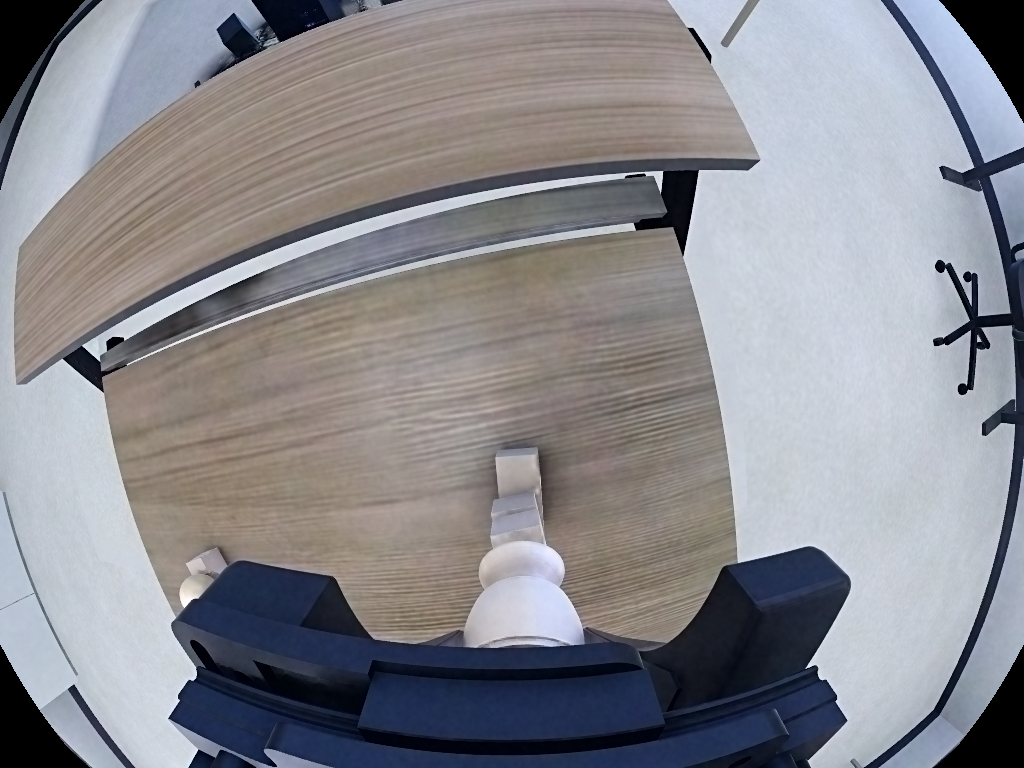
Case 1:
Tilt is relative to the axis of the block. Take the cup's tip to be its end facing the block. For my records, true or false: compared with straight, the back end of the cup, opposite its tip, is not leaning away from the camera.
False
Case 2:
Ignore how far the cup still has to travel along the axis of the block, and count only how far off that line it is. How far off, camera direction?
7 mm too close to the camera.
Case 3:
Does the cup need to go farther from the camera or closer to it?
Farther from the camera, by 7 mm.
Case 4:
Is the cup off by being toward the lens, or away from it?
Toward the lens, 7 mm.
